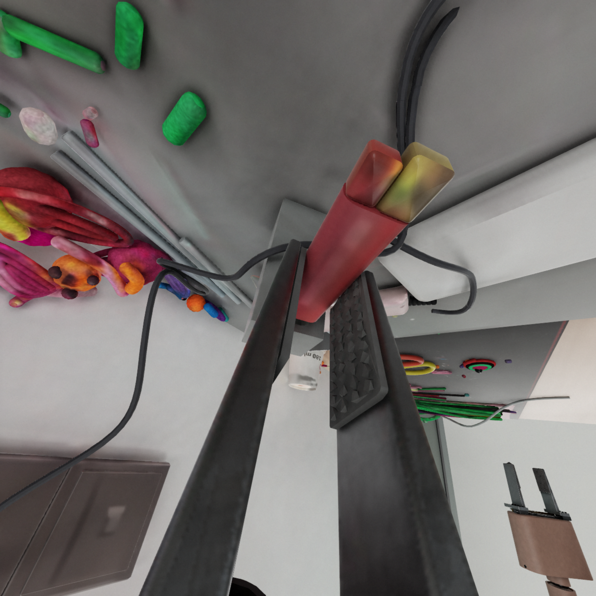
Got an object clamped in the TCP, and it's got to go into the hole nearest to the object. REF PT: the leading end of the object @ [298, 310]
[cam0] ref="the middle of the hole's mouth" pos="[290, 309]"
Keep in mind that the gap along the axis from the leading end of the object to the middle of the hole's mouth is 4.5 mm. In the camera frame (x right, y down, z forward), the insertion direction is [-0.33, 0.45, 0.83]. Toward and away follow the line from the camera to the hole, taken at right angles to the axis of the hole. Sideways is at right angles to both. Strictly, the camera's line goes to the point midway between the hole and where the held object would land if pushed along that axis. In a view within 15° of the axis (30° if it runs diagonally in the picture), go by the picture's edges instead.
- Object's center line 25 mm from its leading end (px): [318, 282]
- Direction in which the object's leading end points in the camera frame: [-0.33, 0.49, 0.80]
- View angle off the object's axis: 34 deg
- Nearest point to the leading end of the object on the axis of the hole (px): [292, 306]
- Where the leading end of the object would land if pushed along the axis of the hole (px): [295, 314]
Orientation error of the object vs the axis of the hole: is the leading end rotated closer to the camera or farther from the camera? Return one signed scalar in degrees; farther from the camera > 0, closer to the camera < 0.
-3
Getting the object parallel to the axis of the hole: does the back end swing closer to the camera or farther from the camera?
Closer
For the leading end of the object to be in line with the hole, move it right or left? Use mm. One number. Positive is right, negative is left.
-3.4
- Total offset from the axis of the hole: 3.4 mm
